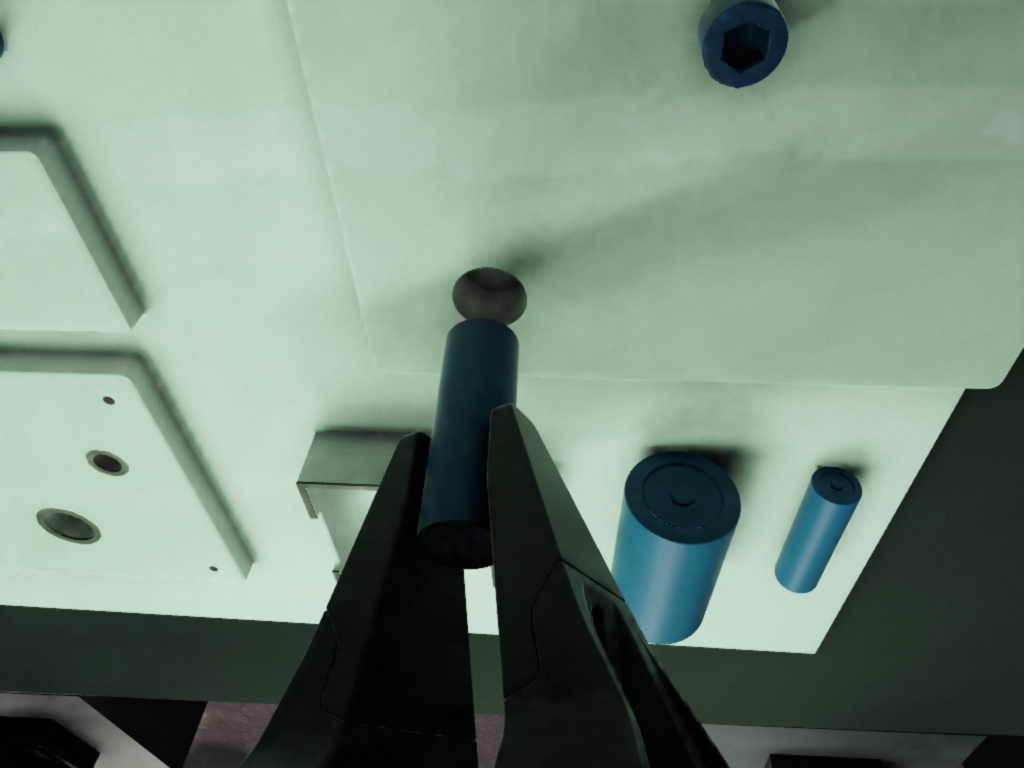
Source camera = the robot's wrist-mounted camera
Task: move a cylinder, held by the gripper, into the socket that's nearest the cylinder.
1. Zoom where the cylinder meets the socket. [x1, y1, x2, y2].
[330, 240, 720, 630]
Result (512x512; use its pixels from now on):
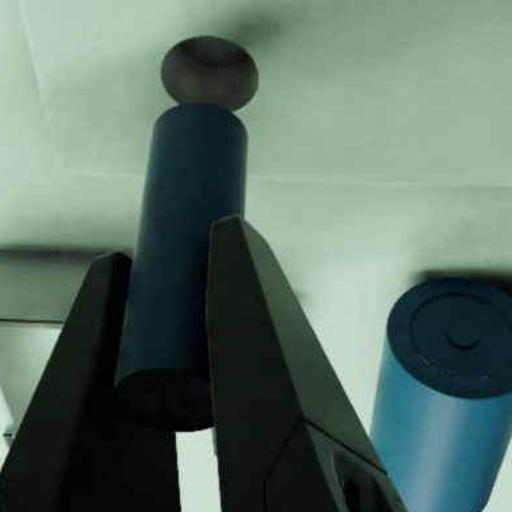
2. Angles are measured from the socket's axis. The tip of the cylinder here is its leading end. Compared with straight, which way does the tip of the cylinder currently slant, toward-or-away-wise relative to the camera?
Toward the camera
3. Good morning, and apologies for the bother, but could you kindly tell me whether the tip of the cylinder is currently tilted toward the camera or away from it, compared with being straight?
Toward
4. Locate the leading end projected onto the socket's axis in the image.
(200, 127)
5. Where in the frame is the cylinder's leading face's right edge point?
(247, 142)
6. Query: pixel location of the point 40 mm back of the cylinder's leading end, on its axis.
(180, 344)
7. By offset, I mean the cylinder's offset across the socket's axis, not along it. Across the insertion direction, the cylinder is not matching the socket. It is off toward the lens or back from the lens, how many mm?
Back from the lens, 1.8 mm.
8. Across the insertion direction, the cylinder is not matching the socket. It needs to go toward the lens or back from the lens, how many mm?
Toward the lens, 1.8 mm.
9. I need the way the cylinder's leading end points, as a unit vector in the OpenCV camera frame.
[0.04, -0.73, 0.68]
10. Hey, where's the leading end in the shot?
(200, 136)
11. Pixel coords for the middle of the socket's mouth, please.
(209, 77)
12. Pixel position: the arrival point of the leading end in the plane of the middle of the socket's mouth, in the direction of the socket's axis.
(208, 85)
